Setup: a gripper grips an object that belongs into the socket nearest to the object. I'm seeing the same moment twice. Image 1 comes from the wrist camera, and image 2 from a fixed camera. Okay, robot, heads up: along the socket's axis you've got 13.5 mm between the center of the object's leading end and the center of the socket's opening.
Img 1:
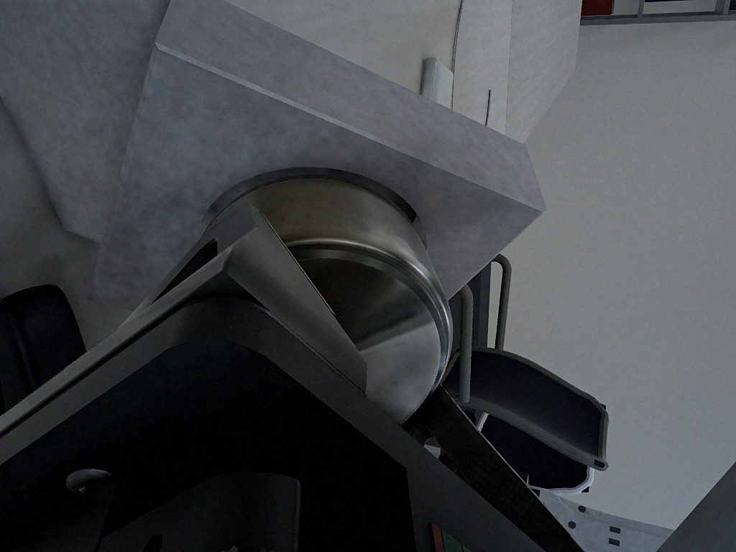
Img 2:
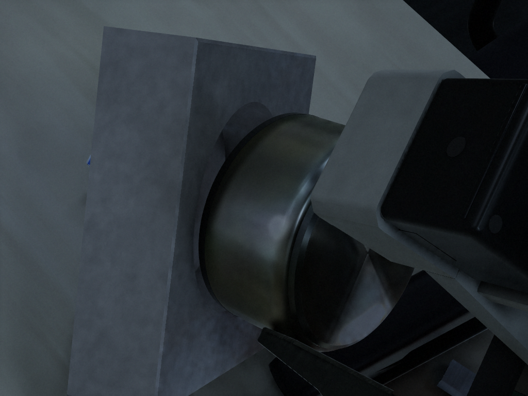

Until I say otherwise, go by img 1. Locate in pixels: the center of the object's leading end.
(312, 285)
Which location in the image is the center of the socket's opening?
(314, 254)
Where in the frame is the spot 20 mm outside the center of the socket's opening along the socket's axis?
(312, 305)
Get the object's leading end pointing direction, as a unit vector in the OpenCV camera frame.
[-0.12, -0.51, 0.85]
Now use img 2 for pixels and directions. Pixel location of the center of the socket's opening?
(241, 207)
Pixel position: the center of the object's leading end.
(277, 216)
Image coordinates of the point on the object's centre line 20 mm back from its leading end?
(322, 234)
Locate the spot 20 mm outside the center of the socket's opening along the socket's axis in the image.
(296, 217)
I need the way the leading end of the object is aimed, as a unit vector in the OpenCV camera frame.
[-0.72, -0.28, 0.64]
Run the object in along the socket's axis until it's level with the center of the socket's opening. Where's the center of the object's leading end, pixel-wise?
(240, 209)
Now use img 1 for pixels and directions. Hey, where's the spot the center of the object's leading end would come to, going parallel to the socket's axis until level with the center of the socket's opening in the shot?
(313, 251)
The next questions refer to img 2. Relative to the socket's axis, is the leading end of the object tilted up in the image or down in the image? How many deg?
8.6 degrees up
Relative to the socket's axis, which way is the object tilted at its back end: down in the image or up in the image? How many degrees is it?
8.6 degrees down
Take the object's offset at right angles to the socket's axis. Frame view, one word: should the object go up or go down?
up
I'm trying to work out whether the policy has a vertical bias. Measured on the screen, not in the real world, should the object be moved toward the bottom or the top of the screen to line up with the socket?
Top
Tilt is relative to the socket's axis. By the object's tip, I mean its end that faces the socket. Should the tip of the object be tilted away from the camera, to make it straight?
No
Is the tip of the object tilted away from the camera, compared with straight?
Yes
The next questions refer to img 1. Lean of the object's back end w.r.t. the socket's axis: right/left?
right
